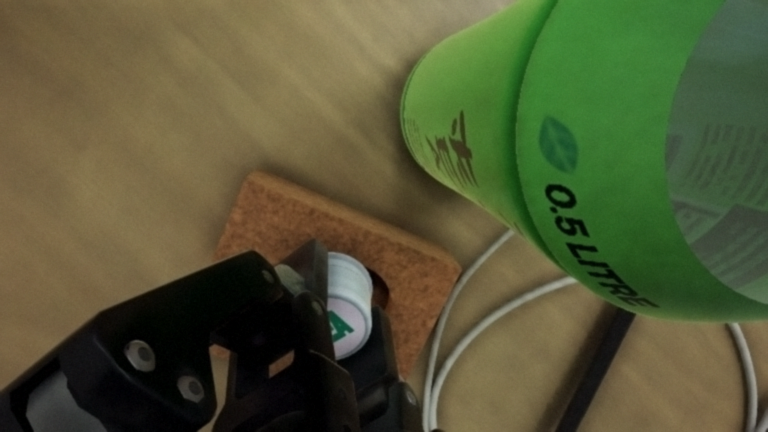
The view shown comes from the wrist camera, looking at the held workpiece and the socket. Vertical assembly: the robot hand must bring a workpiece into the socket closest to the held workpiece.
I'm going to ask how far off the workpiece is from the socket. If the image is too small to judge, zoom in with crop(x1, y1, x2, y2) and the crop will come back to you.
crop(200, 182, 450, 432)
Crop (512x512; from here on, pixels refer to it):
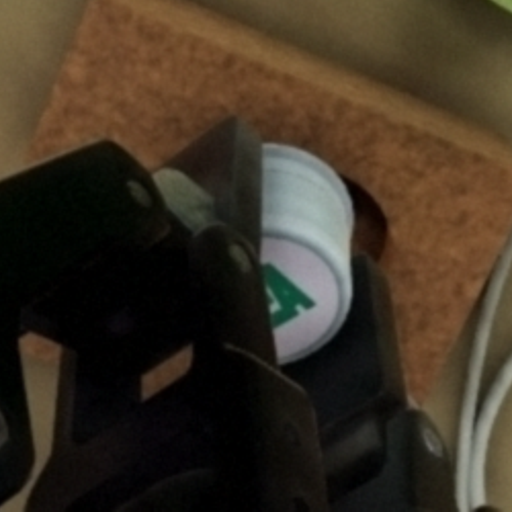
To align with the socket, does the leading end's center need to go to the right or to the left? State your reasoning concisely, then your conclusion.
Leading end at [265, 219], socket at [301, 255]
Gap along the axis ≈ 15.7 mm
Pushed straight in, it lands at [266, 191]
Its miss has a component of 34.4 px to the left
Scale that way ≈ 4.95 px/mm
Offset = 34.4 / 4.95 = 6.9 mm
Answer: Right
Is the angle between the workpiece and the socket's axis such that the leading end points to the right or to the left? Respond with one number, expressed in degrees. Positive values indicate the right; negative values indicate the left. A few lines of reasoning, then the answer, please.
Leading end at [265, 219]
10 mm back along its center line: [264, 251]
If it were straight, that would be at [264, 240]
The difference has a component of 0.0 px to the right
At about 5.69 px/mm, that's 0.0 / 5.69 = 0.0 mm
Its rear end leans asin(0.0 / 10) = 0° that way
Answer: 0
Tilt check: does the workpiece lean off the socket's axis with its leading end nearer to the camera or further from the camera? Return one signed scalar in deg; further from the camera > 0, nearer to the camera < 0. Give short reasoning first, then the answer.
If it were straight, the workpiece would be seen about 21° from end-on
It's seen about 34° from end-on
Its rear end leans 34 - 21 = 13° further from the camera, so its leading end points nearer to the camera
Answer: -13
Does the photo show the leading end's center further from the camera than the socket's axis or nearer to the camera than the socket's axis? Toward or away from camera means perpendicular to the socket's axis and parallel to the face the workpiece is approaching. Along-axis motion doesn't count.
Nearer
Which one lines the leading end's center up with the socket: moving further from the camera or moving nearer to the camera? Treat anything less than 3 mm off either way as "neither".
Further
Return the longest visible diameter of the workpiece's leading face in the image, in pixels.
177
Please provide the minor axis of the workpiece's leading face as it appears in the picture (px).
147
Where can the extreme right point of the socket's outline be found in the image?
[393, 254]
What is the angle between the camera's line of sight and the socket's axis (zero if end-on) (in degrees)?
23
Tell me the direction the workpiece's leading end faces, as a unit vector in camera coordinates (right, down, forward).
[-0.08, -0.43, 0.90]
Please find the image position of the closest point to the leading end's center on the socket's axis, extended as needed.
[302, 288]
